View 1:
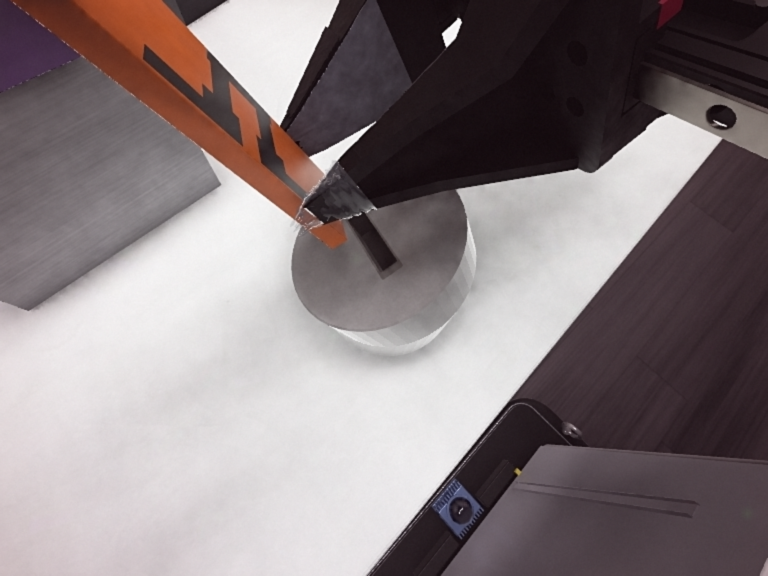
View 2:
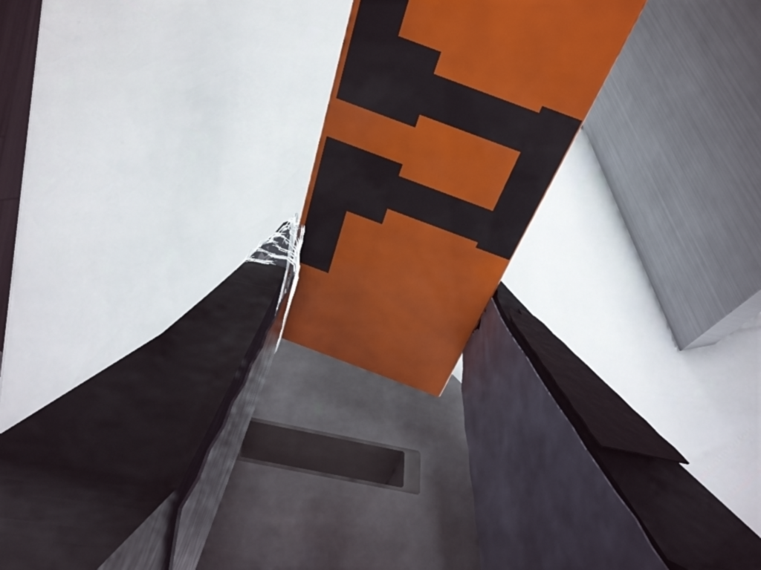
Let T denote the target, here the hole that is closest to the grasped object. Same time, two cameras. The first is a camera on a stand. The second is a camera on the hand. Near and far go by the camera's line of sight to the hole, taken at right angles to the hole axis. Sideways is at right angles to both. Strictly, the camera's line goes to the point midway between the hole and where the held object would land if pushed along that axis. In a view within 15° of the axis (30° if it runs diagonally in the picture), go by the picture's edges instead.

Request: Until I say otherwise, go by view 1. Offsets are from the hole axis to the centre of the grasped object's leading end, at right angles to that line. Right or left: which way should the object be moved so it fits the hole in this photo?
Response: right
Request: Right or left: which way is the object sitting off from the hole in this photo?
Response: left
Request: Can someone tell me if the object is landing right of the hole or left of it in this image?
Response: It's landing left of it.
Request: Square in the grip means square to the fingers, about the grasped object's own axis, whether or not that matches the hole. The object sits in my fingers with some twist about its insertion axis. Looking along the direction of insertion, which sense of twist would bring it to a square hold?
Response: Counterclockwise
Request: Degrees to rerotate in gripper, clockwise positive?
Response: -14°
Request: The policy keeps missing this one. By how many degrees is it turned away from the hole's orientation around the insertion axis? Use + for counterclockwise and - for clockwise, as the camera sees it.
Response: -11°
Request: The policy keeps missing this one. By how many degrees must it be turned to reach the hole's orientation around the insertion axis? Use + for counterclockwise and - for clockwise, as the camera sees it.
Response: 11°
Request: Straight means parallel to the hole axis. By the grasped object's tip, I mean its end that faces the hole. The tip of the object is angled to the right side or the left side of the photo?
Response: It is angled to the right side.
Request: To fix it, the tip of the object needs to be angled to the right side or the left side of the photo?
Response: It needs to be angled to the left side.
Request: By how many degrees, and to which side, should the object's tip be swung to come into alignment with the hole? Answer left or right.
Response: 4 degrees, left
